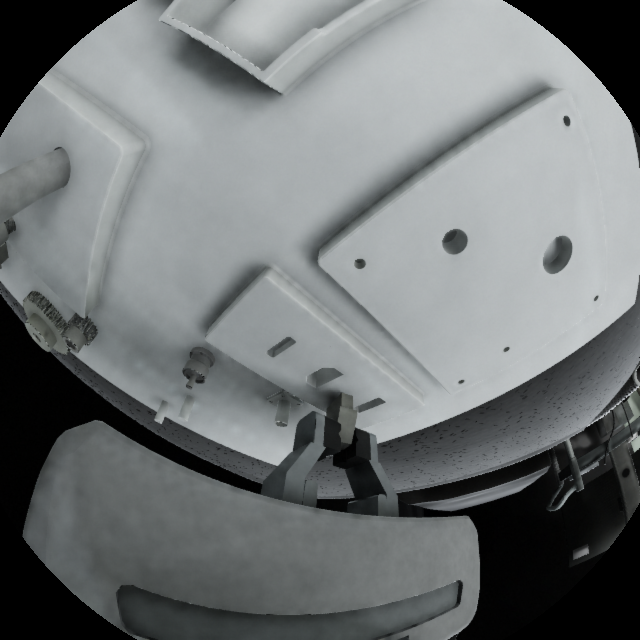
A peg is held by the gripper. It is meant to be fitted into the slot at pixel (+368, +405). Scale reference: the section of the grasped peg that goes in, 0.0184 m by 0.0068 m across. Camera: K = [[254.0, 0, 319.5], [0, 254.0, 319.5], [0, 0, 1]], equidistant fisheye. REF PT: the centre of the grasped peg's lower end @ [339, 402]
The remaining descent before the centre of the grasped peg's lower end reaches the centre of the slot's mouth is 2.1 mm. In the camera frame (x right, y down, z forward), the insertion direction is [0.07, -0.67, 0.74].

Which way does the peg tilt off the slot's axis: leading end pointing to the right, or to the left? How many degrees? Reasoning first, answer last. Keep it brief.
Leading end at [339, 402]
10 mm back along its center line: [338, 418]
If it were straight, that would be at [338, 419]
The difference has a component of 0.1 px to the right
At about 1.94 px/mm, that's 0.1 / 1.94 = 0.1 mm
Its tail end leans asin(0.1 / 10) = 1° that way, so its leading end points to the left
Answer: 1 deg left
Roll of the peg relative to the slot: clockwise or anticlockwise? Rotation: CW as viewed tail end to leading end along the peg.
Anticlockwise
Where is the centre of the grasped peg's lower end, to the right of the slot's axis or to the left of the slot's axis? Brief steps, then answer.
Leading end at [339, 402], slot at [368, 405]
Gap along the axis ≈ 2.1 mm
Pushed straight in, it lands at [339, 399]
Its miss has a component of 29.0 px to the left
Scale that way ≈ 1.8 px/mm
Offset = 29.0 / 1.8 = 16.1 mm
Answer: Left
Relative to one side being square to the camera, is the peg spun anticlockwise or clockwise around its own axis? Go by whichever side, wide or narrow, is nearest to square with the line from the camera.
Clockwise
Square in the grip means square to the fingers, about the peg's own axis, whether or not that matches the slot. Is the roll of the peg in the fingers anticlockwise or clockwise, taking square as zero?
Anticlockwise
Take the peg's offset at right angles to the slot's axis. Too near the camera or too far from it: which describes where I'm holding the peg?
Too near the camera.
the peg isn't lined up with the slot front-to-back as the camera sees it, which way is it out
forward, toward the camera
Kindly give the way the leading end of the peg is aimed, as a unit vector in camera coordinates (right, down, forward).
[0.07, -0.62, 0.78]
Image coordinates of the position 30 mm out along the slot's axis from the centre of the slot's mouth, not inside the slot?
[370, 455]
